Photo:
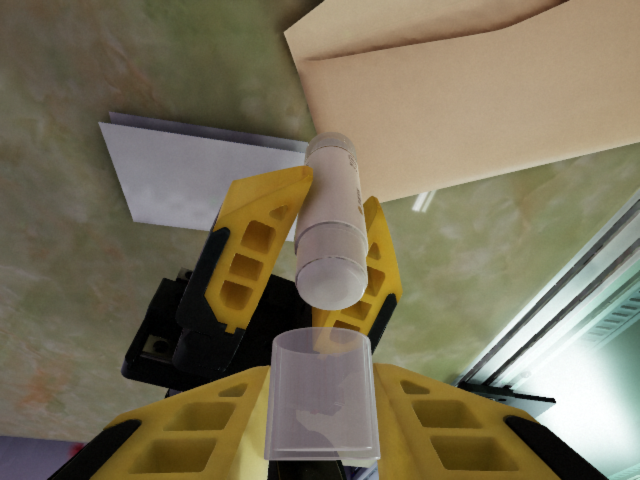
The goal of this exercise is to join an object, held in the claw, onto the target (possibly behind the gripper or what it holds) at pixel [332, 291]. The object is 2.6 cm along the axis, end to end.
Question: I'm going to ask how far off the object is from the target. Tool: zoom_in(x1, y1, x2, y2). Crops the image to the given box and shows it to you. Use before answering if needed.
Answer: zoom_in(130, 170, 440, 480)
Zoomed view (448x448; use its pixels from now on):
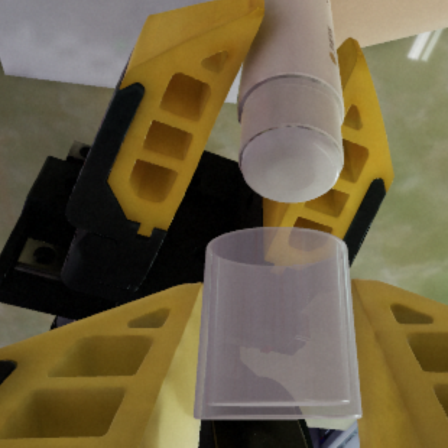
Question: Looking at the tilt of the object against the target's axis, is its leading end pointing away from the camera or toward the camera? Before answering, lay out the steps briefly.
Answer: If it were straight, the object would be seen about 56° from end-on
It's seen about 74° from end-on
Its back end leans 74 - 56 = 18° away from the camera, so its leading end points toward the camera
Answer: toward
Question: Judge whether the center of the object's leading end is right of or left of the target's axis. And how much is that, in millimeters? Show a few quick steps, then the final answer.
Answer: Leading end at (276, 248), target at (291, 175)
Gap along the axis ≈ 16.9 mm
Pushed straight on, it lands at (276, 178)
Its miss has a component of 15.3 px left
Scale that way ≈ 4.83 px/mm
Offset = 15.3 / 4.83 = 3.2 mm
Answer: left, 3.2 mm
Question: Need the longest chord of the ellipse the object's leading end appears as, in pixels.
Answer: 141 px
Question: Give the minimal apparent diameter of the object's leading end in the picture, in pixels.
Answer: 41 px
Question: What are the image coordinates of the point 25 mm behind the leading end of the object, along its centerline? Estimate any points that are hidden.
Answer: (277, 410)
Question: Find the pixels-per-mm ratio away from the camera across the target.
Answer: 3.3
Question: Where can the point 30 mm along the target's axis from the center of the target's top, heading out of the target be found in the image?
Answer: (296, 316)
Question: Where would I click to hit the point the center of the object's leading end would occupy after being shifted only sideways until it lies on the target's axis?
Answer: (294, 246)
